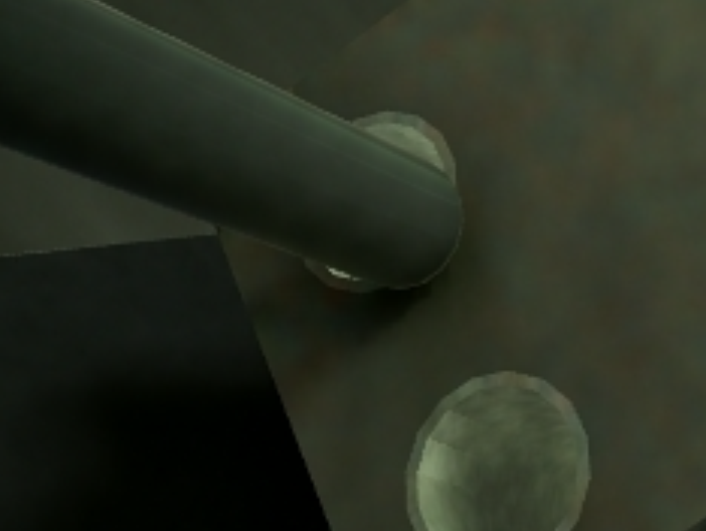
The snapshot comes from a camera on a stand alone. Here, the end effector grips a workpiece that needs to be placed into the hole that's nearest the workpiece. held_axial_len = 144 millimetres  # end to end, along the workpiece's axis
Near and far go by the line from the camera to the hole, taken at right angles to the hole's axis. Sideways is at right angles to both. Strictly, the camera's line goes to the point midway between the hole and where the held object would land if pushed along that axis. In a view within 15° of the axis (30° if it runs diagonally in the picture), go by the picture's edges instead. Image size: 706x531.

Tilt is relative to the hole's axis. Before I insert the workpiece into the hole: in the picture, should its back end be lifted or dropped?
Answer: Lifted
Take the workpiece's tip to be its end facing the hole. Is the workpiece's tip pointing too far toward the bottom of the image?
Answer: No
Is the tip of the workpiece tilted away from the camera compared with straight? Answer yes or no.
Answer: no
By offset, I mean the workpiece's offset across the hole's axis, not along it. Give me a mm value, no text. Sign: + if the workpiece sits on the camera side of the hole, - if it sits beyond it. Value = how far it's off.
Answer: 6.5
